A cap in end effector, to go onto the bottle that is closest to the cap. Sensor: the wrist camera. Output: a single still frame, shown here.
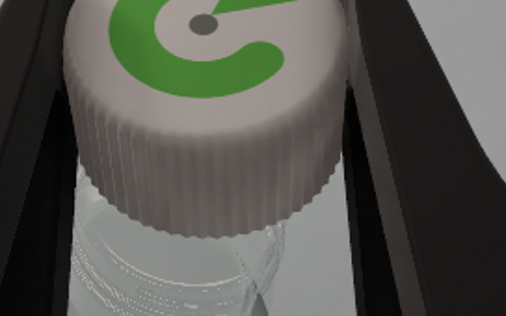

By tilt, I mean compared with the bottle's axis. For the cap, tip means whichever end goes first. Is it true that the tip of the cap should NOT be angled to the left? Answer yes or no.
no

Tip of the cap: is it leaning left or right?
Right.

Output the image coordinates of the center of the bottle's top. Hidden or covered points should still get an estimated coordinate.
(180, 196)

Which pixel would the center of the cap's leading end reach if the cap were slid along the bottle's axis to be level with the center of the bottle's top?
(185, 194)

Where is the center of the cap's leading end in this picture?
(208, 123)

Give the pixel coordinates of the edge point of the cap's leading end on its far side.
(237, 27)

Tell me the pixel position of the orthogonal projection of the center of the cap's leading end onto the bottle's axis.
(203, 125)

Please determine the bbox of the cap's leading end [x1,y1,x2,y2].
[75, 26, 344, 239]

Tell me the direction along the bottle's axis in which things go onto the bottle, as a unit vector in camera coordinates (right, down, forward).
[-0.15, 0.70, 0.70]

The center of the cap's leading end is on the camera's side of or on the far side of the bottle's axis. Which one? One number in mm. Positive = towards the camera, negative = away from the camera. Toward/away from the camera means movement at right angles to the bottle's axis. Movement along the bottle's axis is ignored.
-1

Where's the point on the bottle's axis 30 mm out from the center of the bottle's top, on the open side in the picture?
(233, 33)

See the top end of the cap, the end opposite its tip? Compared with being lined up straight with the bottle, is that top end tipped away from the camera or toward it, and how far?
Toward the camera, 4.9 degrees.

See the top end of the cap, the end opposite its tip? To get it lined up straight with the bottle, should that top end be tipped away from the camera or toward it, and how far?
Away from the camera, 4.9 degrees.

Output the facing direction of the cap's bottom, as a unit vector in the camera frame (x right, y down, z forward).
[0.08, 0.69, 0.72]
